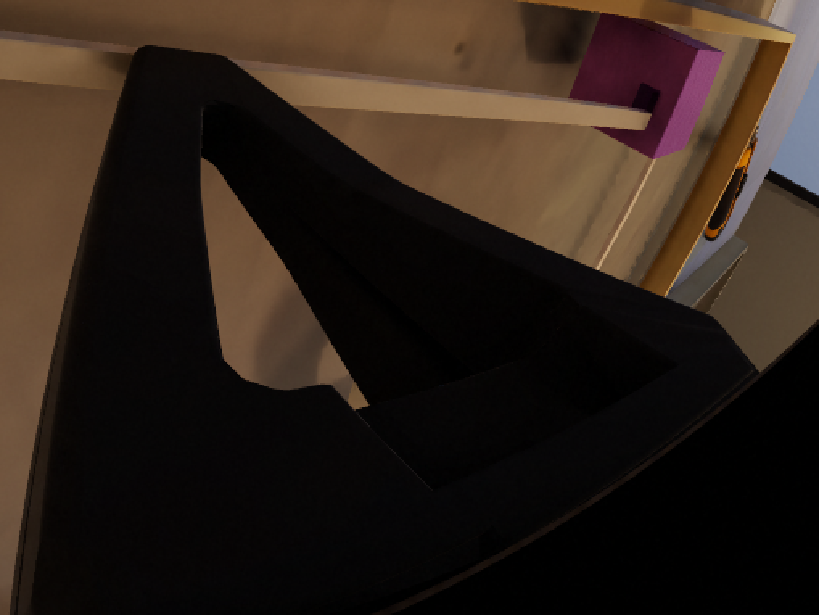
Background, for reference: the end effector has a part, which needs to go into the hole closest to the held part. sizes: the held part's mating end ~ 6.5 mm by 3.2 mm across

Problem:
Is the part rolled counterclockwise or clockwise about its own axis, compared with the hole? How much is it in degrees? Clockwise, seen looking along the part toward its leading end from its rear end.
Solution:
1° counterclockwise

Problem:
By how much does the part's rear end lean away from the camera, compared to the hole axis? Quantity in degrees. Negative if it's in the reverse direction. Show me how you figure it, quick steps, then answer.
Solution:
If it were straight, the part would be seen about 21° from end-on
It's seen about 26° from end-on
Its rear end leans 26 - 21 = 5° away from the camera, so its leading end points toward the camera
Answer: 5

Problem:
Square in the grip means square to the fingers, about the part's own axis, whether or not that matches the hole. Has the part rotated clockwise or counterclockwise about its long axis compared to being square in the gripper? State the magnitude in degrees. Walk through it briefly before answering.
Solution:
Across its leading end, its midline runs from (640, 128) to (648, 111)
Square in the fingers, that would run from (638, 127) to (649, 112)
So it's rolled about 16° counterclockwise
Answer: 16° counterclockwise
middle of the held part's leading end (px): (644, 120)
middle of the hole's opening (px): (644, 102)
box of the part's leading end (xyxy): [636, 109, 652, 131]
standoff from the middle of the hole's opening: 4.2 mm
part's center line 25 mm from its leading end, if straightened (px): (612, 125)
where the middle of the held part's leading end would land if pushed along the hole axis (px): (648, 119)
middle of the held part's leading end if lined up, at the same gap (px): (640, 102)
